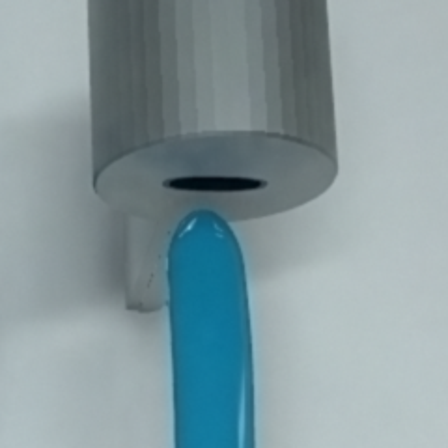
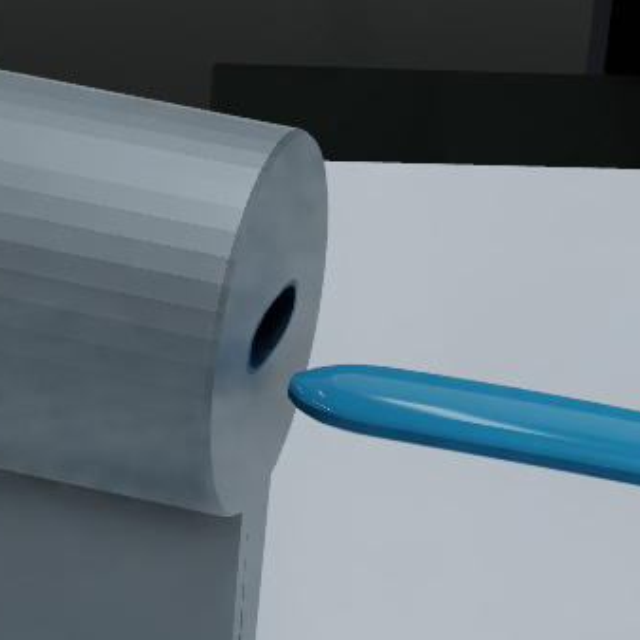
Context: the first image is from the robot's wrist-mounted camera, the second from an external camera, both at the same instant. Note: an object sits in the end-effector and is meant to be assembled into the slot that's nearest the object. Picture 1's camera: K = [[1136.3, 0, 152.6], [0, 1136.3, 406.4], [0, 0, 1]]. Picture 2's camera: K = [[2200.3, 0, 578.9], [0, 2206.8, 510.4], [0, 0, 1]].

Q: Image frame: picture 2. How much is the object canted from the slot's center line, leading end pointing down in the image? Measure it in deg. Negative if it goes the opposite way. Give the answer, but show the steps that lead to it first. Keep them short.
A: Leading end at (292, 385)
30 mm back along its center line: (609, 443)
If it were straight, that would be at (608, 450)
The difference has a component of 7.5 px up in the image
At about 10.97 px/mm, that's 7.5 / 10.97 = 0.7 mm
Its back end leans asin(0.7 / 30) = 1° that way, so its leading end points down in the image
Final answer: 1
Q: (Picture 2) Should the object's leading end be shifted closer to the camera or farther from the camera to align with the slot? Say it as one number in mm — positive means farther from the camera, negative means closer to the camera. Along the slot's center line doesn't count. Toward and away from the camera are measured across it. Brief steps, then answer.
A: Picture 2: leading end at (292, 385), slot at (273, 326)
Picture 1: leading end at (202, 212), slot at (215, 184)
Let g be the gap along the axis, d the offset away from picture 2's camera, and s the offset downward in picture 2
s ≈ 5.0 mm
In picture 2 it looks 2.8 mm out along the axis: 0.97 g + 0.24 d = 2.8
In picture 1 it looks -2.1 mm across the axis (right is positive): 0.78 d - 0.63 s = -2.1
Solving: g = 2.6 mm, d = 1.3 mm
Final answer: -1.3
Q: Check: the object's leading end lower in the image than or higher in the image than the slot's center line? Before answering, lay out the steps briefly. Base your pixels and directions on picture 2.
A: Leading end at (292, 385), slot at (273, 326)
Gap along the axis ≈ 2.5 mm
Pushed straight in, it lands at (266, 379)
Its miss has a component of 54.0 px down in the image
Scale that way ≈ 10.85 px/mm
Offset = 54.0 / 10.85 = 5.0 mm
Final answer: lower
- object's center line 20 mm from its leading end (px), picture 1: (208, 339)
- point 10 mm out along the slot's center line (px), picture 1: (218, 249)
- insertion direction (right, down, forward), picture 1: [-0.04, -0.98, 0.17]
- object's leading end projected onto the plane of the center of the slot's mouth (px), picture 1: (202, 196)
